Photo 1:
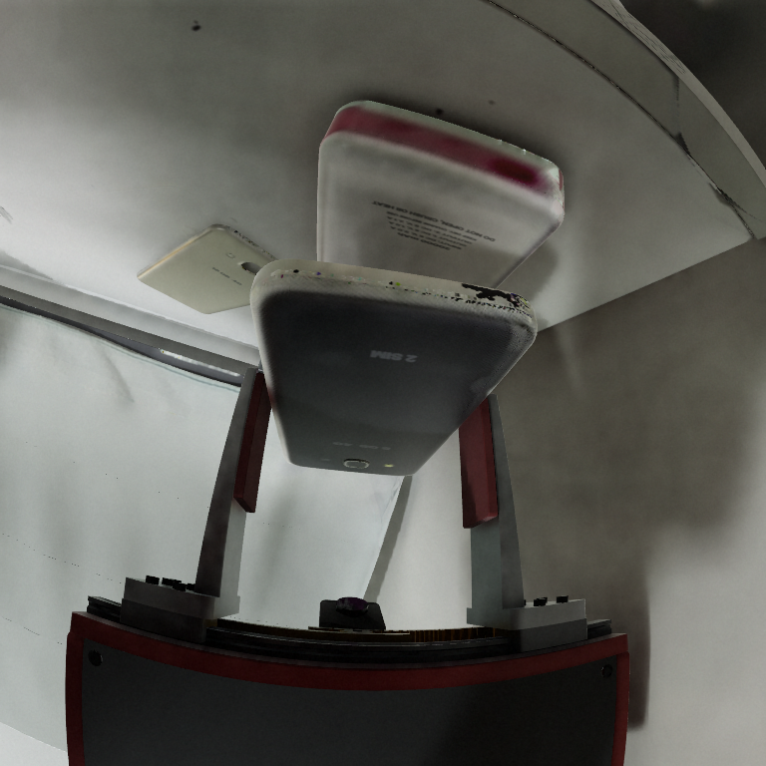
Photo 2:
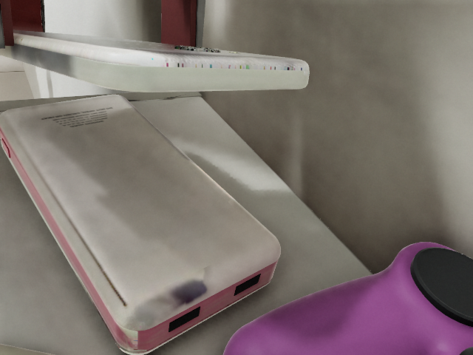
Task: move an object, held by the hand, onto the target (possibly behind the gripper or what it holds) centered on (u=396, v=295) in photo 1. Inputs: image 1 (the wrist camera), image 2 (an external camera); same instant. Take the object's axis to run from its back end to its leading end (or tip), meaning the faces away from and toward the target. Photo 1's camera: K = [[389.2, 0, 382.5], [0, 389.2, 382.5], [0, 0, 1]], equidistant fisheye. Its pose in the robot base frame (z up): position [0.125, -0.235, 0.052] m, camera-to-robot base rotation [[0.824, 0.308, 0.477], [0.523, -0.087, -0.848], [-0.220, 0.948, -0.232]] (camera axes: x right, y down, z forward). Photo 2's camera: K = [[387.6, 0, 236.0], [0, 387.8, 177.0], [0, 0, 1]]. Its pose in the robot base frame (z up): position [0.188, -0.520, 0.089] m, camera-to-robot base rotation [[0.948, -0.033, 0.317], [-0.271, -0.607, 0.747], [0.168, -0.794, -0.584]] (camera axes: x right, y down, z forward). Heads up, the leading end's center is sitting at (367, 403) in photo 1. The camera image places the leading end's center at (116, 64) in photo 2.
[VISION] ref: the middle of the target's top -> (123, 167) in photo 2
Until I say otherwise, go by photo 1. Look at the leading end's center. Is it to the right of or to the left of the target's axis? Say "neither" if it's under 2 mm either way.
neither
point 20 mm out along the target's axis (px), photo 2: (123, 130)
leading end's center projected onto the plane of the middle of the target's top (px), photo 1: (394, 291)
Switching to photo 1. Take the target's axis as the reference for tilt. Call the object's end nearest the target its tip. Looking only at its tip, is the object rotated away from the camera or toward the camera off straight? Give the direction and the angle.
Away from the camera, 16°
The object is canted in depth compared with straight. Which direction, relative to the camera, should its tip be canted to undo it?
Toward the camera
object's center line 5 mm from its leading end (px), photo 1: (366, 415)
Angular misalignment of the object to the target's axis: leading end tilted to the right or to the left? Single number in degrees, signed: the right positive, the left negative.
-9
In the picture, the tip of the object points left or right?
left
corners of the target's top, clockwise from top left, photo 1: (326, 151), (558, 227), (425, 359), (319, 331)
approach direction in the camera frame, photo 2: [-0.17, 0.79, 0.58]
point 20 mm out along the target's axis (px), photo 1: (386, 338)
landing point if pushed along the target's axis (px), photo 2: (117, 164)
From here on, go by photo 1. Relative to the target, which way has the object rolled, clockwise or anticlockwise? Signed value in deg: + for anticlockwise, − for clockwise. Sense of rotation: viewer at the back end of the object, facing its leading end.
2
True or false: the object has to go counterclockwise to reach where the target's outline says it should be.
False.
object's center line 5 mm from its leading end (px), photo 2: (115, 51)
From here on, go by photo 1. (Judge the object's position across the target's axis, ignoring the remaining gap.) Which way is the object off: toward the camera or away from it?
Toward the camera, 3.2 mm.
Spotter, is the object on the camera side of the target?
Yes
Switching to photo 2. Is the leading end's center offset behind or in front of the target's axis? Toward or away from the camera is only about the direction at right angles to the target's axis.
behind
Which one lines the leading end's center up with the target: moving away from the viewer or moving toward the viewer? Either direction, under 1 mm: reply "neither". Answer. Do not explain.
toward
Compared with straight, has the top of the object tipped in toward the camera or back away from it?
It has tipped 18 degrees back away from the camera.
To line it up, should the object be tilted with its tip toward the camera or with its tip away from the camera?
Tilt it 18° with its tip away from the camera.
